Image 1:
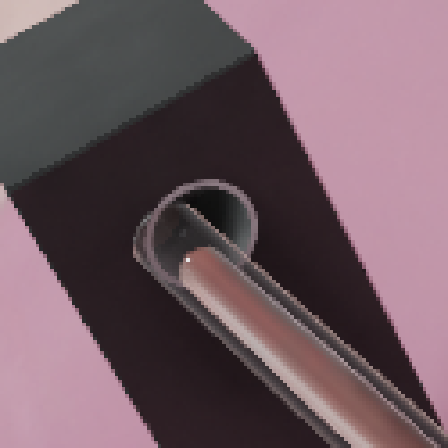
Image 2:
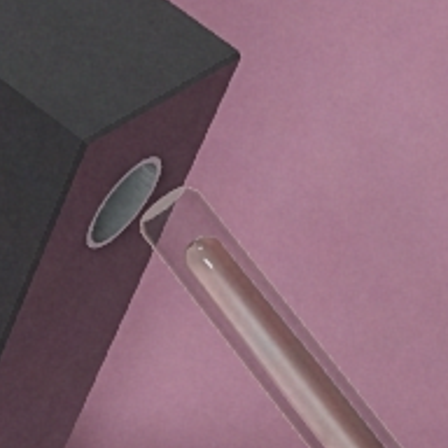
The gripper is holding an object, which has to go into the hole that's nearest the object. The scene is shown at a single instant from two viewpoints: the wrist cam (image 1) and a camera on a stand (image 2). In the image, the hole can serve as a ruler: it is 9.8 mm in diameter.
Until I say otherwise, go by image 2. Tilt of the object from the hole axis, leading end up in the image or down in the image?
up

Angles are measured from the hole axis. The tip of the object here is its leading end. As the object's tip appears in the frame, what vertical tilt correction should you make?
Tip tilted down

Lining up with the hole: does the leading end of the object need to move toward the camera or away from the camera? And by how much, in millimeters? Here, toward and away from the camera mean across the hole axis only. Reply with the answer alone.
away, 6.4 mm

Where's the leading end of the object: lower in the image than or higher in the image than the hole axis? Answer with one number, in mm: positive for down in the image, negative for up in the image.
-2.2

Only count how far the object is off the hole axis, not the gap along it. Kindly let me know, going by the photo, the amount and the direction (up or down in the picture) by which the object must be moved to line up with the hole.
Down, 2.2 mm

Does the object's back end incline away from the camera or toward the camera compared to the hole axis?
away

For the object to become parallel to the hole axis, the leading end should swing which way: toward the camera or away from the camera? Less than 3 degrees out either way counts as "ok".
away
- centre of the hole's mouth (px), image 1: (202, 234)
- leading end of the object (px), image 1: (157, 227)
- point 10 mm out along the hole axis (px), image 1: (232, 275)
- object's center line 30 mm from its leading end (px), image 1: (380, 432)
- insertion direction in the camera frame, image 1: [-0.43, -0.27, 0.86]
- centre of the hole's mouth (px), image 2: (124, 202)
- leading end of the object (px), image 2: (163, 203)
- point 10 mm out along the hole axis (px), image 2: (201, 261)
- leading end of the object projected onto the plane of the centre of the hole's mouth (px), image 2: (121, 172)
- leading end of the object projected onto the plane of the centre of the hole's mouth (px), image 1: (142, 206)

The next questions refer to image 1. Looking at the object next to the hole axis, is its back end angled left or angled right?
right

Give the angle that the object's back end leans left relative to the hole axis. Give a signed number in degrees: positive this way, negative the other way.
-23

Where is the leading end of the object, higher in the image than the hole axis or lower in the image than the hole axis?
higher

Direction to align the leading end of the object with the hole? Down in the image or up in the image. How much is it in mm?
down, 3.9 mm
